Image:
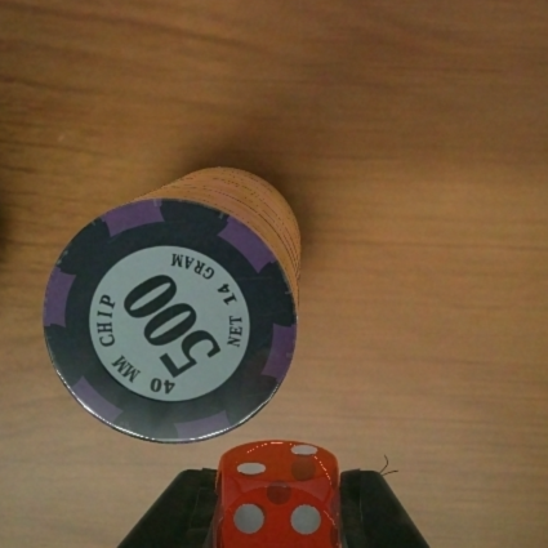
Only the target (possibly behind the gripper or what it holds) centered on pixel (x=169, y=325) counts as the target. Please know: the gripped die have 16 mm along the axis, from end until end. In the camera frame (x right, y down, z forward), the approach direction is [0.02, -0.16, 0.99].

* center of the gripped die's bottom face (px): (279, 492)
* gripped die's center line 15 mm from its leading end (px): (277, 543)
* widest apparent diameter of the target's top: 257 px
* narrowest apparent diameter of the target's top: 243 px
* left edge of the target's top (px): (44, 291)
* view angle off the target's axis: 20°
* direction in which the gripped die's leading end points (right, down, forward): [0.00, -0.05, 1.00]
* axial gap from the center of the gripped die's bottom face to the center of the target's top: 12 mm
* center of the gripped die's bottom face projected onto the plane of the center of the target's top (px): (281, 454)

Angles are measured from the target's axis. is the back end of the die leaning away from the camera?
no

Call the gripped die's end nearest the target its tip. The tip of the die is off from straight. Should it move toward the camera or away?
toward

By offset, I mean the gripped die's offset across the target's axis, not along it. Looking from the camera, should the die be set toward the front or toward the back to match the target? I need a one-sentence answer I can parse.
It should be set toward the front.
